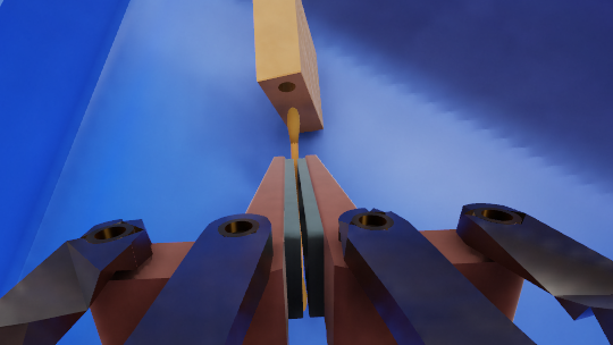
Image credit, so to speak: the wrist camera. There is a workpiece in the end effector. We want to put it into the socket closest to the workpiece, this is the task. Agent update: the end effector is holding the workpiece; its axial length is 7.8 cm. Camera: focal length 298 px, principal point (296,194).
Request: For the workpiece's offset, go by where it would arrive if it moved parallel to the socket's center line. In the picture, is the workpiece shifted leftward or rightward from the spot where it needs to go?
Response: It's shifted rightward.
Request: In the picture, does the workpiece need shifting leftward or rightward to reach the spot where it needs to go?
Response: It needs shifting leftward.
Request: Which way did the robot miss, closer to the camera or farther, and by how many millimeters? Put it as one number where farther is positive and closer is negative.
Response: +8.6 mm
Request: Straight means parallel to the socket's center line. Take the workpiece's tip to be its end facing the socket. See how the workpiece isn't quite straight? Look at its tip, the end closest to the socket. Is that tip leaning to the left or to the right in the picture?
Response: Right
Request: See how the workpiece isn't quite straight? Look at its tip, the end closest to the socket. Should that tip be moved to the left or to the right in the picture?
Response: Left
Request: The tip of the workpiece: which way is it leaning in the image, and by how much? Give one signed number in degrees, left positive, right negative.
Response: -2°
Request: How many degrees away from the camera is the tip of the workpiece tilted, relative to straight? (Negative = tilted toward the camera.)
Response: -15°
